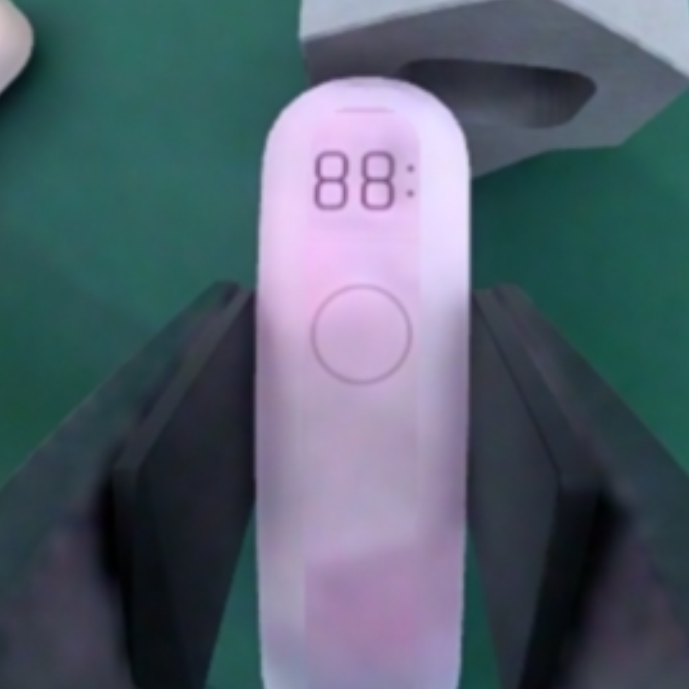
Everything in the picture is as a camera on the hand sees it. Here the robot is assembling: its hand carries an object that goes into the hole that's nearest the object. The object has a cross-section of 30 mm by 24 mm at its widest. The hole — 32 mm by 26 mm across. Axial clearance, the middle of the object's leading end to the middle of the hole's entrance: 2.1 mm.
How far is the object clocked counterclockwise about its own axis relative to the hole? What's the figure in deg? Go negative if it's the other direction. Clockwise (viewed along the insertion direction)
1
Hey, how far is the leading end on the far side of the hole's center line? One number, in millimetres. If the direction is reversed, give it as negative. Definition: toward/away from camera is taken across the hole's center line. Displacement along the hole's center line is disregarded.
-4
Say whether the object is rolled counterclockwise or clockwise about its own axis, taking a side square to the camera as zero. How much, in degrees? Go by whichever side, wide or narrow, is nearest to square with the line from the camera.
1 deg counterclockwise
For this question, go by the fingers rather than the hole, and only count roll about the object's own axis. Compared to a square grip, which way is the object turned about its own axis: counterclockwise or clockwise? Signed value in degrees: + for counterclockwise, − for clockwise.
0
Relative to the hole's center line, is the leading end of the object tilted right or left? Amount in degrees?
1 deg left
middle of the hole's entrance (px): (489, 96)
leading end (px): (368, 96)
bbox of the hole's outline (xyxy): [390, 58, 595, 128]
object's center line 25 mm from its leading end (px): (365, 245)
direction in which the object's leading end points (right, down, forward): [0.01, -1.00, -0.07]
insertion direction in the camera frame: [0.02, -0.99, -0.11]
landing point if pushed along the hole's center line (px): (368, 85)
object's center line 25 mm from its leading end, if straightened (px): (364, 247)
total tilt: 2 deg
